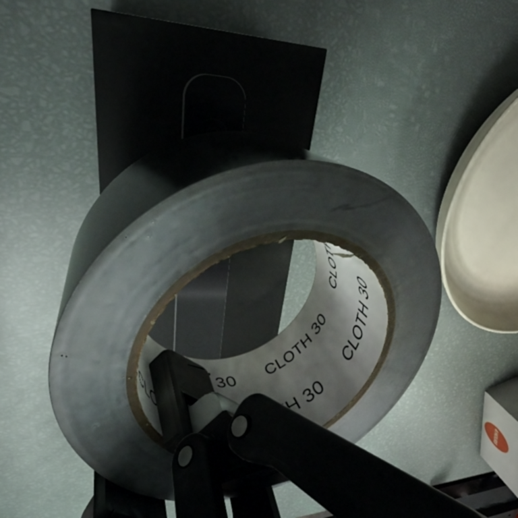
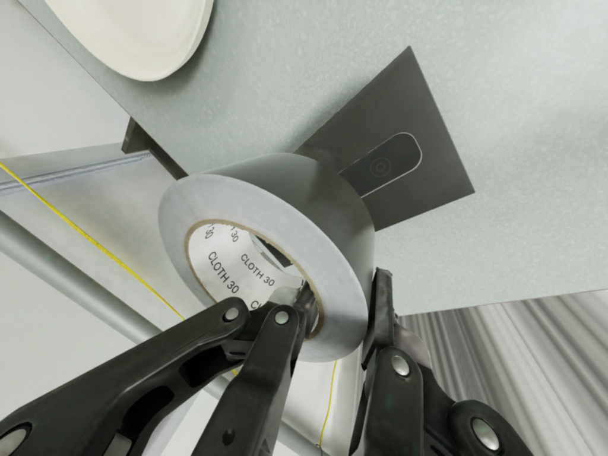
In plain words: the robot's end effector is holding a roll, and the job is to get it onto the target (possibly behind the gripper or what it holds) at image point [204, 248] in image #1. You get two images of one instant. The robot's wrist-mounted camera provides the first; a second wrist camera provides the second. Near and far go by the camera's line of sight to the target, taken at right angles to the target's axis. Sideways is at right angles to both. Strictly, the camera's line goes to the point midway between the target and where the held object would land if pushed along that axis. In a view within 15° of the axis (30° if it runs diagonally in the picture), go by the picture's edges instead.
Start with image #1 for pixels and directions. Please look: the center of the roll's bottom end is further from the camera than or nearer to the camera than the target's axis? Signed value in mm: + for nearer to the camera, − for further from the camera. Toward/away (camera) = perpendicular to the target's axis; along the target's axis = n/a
7
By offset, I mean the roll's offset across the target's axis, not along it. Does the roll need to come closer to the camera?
No.
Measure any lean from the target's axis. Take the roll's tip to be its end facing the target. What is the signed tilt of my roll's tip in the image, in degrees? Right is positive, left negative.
-4°
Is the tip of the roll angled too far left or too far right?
Too far left
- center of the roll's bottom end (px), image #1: [229, 281]
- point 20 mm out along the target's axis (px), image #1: [210, 265]
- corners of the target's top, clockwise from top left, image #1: [89, 6], [329, 47], [270, 385], [109, 402]
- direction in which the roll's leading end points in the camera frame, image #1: [-0.33, -0.42, 0.85]
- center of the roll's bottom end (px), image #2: [290, 237]
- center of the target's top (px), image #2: [320, 203]
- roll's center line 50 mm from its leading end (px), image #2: [247, 289]
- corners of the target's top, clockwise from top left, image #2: [230, 209], [410, 42], [477, 192], [284, 268]
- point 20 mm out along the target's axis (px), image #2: [314, 213]
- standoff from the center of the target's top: 53 mm
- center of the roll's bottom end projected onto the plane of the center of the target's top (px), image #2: [312, 206]
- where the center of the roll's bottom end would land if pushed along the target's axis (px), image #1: [209, 232]
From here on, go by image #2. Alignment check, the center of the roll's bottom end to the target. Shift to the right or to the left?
right
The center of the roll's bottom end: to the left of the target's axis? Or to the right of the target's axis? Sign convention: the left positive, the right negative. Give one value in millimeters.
6
